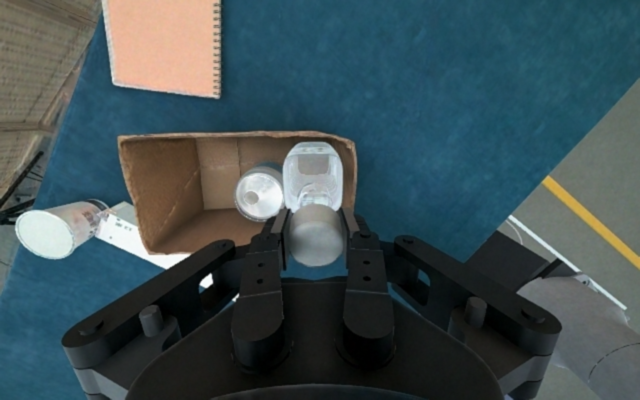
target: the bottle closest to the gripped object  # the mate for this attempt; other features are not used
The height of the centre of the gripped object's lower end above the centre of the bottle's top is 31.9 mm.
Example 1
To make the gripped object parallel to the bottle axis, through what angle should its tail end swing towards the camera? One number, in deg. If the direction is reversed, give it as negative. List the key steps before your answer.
If it were straight, the gripped object would be seen about 24° from end-on
It's seen about 34° from end-on
Its tail end leans 34 - 24 = 10° away from the camera, so its leading end points towards the camera
Answer: 10
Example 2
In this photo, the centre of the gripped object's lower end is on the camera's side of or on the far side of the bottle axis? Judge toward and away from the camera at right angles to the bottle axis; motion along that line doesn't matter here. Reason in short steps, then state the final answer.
Leading end at (315, 226), bottle at (315, 205)
Gap along the axis ≈ 31.9 mm
Pushed straight on, it lands at (315, 208)
Its miss has a component of 3.0 px away from the camera
Scale that way ≈ 1.26 px/mm
Offset = 3.0 / 1.26 = 2.4 mm
Answer: far side
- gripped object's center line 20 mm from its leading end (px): (315, 246)
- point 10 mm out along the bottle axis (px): (315, 210)
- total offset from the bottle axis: 2.4 mm
